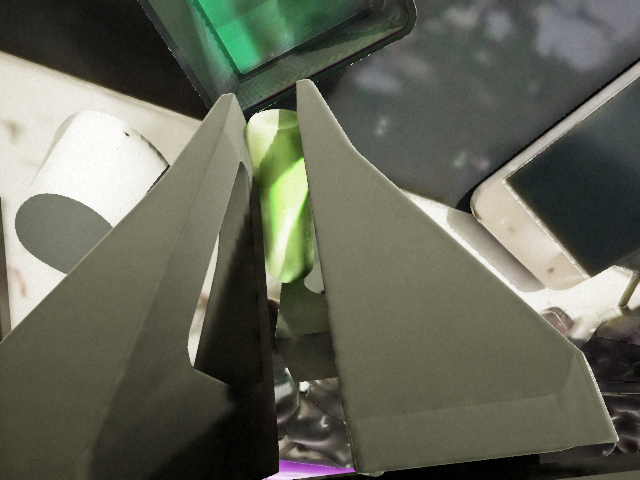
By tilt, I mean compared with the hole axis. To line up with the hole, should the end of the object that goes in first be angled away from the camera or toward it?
toward

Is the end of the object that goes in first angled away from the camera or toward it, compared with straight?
away

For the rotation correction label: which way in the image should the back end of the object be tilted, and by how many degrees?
Left, 12°

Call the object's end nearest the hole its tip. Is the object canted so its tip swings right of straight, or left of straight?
Left

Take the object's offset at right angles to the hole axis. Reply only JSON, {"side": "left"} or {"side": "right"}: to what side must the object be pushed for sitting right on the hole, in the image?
{"side": "right"}
